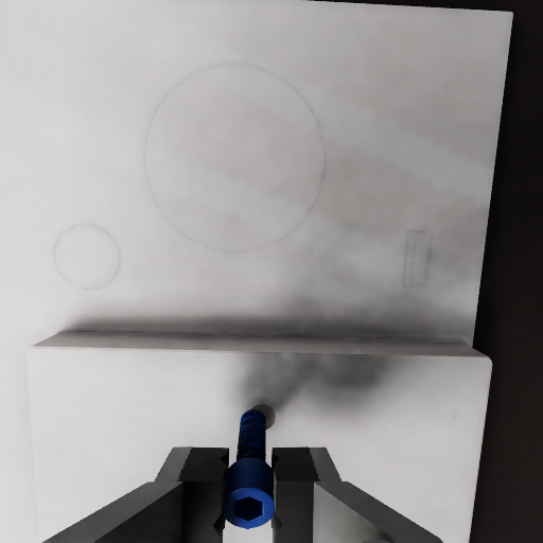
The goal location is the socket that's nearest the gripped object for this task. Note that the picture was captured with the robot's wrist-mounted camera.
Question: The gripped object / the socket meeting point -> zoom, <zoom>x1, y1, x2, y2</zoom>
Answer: <zoom>180, 360, 320, 500</zoom>
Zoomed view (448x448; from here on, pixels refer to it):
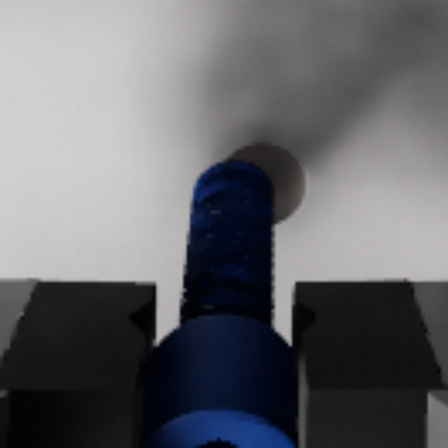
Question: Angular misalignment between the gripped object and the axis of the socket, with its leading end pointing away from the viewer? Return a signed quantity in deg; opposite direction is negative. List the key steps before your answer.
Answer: Leading end at (233, 189)
20 mm back along its center line: (223, 372)
If it were straight, that would be at (223, 345)
The difference has a component of 29.0 px away from the viewer
At about 11.26 px/mm, that's 29.0 / 11.26 = 2.6 mm
Its tail end leans asin(2.6 / 20) = 7° that way, so its leading end points toward the viewer
Answer: -7
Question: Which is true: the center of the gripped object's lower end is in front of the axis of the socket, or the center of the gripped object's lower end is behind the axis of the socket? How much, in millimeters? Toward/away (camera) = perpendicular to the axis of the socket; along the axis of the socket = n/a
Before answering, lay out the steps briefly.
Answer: Leading end at (233, 189), socket at (261, 185)
Gap along the axis ≈ 1.0 mm
Pushed straight in, it lands at (233, 183)
Its miss has a component of 1.2 px toward the viewer
Scale that way ≈ 9.07 px/mm
Offset = 1.2 / 9.07 = 0.1 mm
Answer: in front, 0.1 mm
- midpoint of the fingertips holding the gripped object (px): (223, 359)
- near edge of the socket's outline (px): (263, 144)
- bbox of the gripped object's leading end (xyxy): [193, 155, 273, 223]
